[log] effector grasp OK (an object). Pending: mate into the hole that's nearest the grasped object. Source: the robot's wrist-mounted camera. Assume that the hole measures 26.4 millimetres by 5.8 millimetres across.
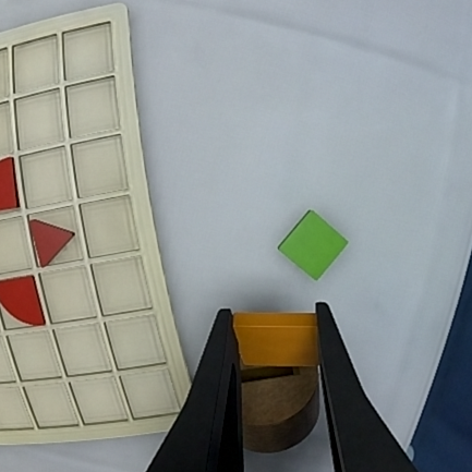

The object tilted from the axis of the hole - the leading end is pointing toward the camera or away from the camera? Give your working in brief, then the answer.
If it were straight, the object would be seen about 33° from end-on
It's seen about 27° from end-on
Its tail end leans 33 - 27 = 6° toward the camera, so its leading end points away from the camera
Answer: Away
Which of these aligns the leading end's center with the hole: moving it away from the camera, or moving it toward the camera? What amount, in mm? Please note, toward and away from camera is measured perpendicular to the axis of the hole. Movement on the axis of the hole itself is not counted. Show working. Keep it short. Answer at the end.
Leading end at (282, 359), hole at (260, 373)
Gap along the axis ≈ 26.8 mm
Pushed straight in, it lands at (287, 396)
Its miss has a component of 27.1 px toward the camera
Scale that way ≈ 2.16 px/mm
Offset = 27.1 / 2.16 = 12.5 mm
Answer: Away, 12.5 mm
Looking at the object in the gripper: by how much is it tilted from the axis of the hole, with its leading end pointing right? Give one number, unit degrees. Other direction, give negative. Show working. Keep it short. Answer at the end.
Leading end at (282, 359)
20 mm back along its center line: (276, 329)
If it were straight, that would be at (276, 324)
The difference has a component of 1.2 px left
At about 3.33 px/mm, that's 1.2 / 3.33 = 0.4 mm
Its tail end leans asin(0.4 / 20) = 1° that way, so its leading end points right
Answer: 1
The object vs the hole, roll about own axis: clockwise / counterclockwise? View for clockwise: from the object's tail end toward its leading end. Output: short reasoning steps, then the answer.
Across its leading end, its midline runs from (244, 358) to (320, 359)
Matched to the hole, that would run from (244, 365) to (319, 352)
So it's rolled about 12° clockwise
Answer: Clockwise
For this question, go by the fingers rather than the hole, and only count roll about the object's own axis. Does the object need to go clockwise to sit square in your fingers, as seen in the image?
No
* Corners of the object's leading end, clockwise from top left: (245, 352), (320, 353), (320, 366), (244, 365)
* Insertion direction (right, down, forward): [0.04, 0.79, 0.61]
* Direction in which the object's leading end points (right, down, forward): [0.04, 0.73, 0.69]
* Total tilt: 6°
